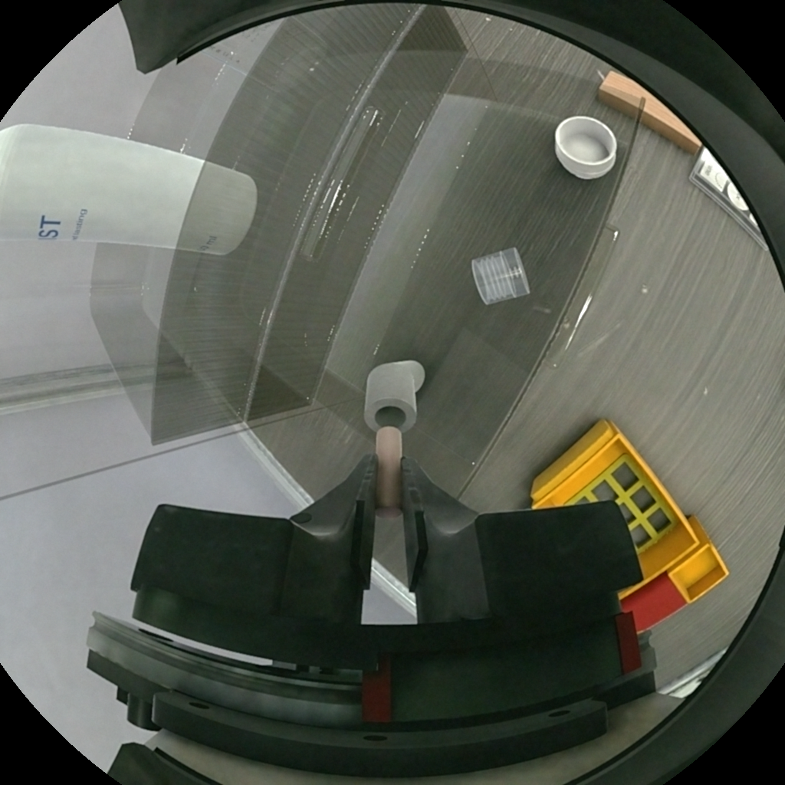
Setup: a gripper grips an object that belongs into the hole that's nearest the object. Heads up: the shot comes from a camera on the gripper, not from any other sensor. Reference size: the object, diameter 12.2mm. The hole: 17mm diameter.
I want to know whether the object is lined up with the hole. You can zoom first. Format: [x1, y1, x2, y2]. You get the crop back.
[300, 380, 460, 540]
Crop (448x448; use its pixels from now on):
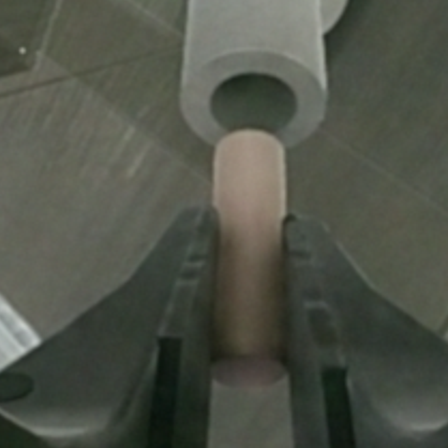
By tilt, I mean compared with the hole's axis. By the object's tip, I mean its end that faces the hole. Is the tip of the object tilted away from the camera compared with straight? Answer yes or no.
no
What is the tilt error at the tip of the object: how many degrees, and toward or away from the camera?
2.5° toward the camera
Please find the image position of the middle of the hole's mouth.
(253, 105)
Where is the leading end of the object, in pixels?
(249, 153)
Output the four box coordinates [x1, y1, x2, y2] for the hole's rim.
[209, 72, 298, 136]
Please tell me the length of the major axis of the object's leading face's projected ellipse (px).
68 px
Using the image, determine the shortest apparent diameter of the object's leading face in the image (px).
44 px
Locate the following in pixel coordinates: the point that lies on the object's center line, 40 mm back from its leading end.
(247, 350)
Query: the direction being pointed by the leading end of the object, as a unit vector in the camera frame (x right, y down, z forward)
[0.00, -0.67, 0.74]
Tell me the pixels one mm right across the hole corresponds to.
5.2
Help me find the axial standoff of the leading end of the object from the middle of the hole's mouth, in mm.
12.9 mm
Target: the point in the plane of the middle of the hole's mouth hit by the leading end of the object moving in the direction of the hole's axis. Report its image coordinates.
(250, 103)
